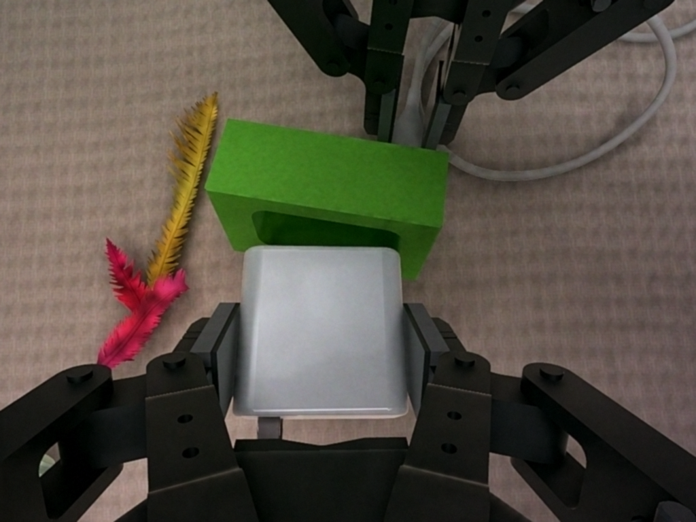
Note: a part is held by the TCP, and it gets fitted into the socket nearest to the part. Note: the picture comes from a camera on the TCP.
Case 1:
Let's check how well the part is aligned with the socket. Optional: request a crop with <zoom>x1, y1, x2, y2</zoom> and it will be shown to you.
<zoom>70, 112, 480, 522</zoom>
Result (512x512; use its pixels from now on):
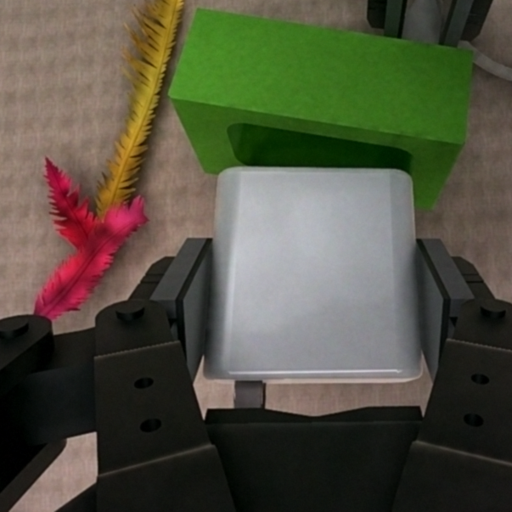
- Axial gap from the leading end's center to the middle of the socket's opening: 9.5 mm
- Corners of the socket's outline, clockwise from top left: (222, 119), (419, 151), (405, 193), (237, 166)
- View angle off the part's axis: 69°
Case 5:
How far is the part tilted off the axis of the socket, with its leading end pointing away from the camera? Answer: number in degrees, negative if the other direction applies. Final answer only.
-1
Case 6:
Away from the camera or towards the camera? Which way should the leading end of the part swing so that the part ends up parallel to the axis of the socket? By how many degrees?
Away, 1°
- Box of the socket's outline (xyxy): [222, 119, 419, 193]
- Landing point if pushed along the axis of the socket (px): (321, 154)
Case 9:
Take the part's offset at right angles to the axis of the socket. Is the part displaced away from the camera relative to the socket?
No
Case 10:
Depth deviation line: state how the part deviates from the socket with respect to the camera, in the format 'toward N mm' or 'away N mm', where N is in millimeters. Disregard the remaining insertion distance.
toward 3.4 mm
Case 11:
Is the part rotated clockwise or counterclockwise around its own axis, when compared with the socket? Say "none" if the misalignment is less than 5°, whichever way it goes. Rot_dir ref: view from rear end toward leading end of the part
none
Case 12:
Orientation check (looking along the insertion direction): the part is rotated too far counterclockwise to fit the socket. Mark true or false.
False
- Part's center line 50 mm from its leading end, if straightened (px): (278, 370)
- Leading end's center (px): (315, 184)
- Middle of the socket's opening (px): (320, 159)
